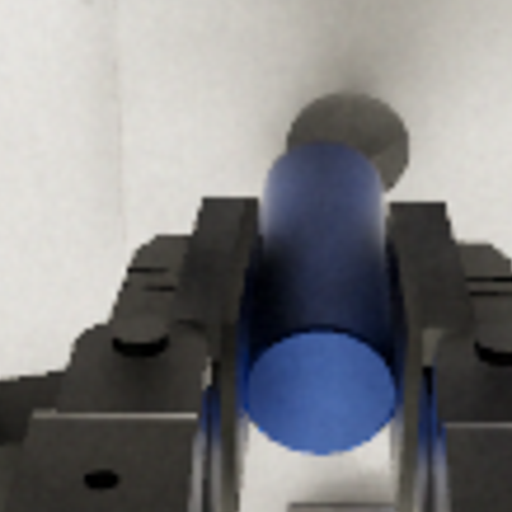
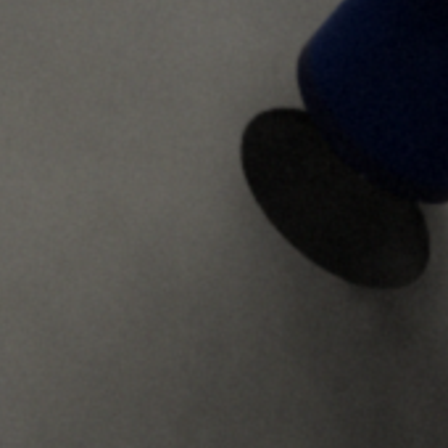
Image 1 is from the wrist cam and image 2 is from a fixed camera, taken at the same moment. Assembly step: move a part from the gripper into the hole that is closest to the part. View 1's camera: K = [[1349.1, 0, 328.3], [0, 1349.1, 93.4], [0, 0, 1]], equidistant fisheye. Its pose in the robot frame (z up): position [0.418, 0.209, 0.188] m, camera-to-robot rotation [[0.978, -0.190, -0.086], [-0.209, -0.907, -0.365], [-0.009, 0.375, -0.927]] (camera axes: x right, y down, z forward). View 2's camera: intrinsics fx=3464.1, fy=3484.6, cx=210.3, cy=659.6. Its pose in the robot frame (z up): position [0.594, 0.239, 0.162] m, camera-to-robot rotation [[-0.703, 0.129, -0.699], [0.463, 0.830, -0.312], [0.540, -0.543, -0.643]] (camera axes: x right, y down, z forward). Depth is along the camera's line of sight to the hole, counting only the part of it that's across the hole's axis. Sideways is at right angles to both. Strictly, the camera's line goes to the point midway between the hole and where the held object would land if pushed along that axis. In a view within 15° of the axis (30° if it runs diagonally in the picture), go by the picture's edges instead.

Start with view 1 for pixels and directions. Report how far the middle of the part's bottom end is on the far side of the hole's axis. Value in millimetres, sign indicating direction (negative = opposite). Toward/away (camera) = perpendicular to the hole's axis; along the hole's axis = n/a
4.5

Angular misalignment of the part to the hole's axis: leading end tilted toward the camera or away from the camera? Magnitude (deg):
Away, 1 degree

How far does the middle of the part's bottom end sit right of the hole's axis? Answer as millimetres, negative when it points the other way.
-3.3

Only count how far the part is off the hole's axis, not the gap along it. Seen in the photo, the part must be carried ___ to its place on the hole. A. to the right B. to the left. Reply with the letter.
A

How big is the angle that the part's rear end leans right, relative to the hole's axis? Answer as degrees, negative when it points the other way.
0

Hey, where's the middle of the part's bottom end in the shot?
(323, 192)

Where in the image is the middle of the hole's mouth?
(347, 149)

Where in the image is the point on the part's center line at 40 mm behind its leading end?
(321, 349)

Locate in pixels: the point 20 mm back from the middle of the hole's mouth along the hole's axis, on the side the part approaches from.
(348, 216)

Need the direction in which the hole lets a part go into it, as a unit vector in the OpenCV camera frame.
[0.01, -0.37, 0.93]

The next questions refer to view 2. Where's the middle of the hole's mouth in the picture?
(337, 197)

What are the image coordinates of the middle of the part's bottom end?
(382, 120)

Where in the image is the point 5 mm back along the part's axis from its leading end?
(421, 77)

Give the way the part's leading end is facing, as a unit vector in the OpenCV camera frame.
[-0.54, 0.53, 0.66]

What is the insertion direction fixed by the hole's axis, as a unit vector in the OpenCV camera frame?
[-0.54, 0.54, 0.64]

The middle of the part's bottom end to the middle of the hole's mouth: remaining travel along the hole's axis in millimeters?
4.1 mm

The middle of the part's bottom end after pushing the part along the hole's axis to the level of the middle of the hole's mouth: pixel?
(351, 156)

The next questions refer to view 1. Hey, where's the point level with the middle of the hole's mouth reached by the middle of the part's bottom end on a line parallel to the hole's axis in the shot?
(323, 179)
